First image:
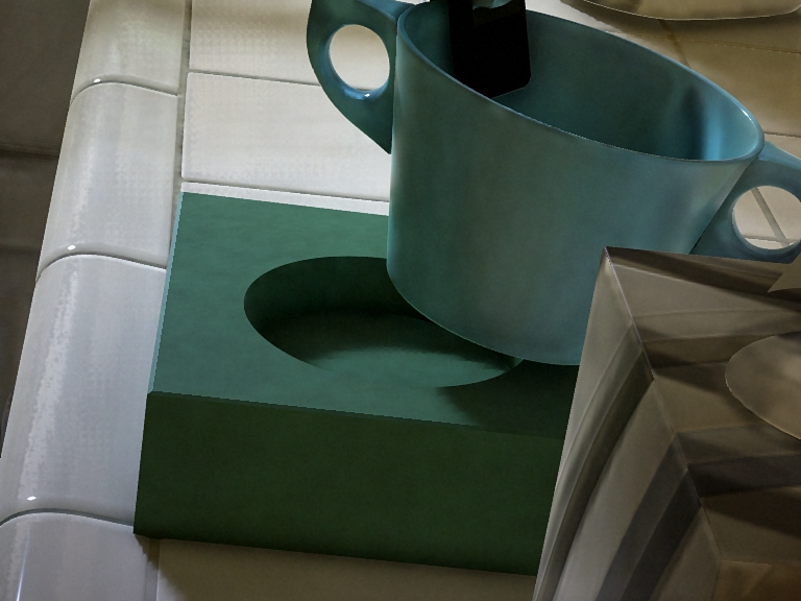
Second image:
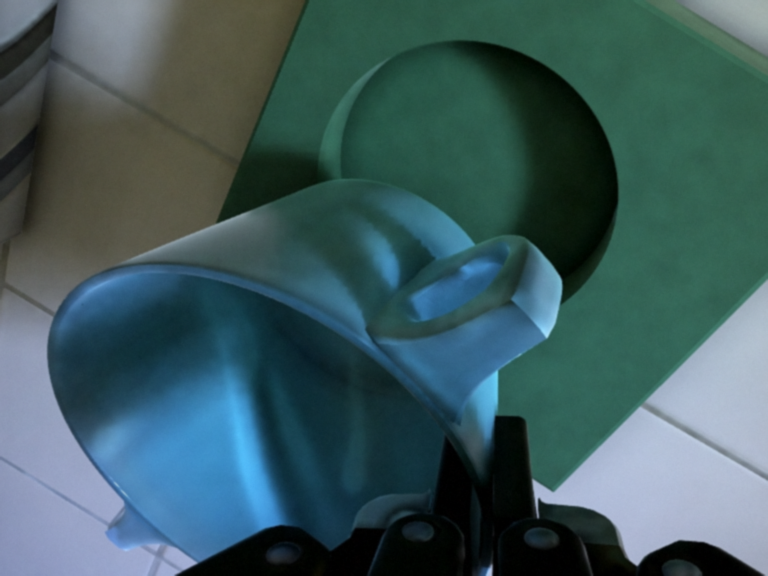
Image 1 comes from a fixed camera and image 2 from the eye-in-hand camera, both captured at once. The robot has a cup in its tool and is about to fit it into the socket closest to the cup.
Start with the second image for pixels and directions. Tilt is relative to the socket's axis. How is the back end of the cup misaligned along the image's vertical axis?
Tilted down
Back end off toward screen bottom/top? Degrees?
Toward screen bottom, 8°
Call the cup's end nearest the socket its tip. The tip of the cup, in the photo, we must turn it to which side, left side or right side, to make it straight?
left
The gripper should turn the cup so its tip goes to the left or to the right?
So the tip goes to the left.
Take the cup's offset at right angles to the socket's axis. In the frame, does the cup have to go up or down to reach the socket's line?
It has to go up in the frame.
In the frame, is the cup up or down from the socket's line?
It's down from the line in the frame.
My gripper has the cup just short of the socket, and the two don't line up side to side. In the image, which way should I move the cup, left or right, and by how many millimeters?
Right, 18.3 mm
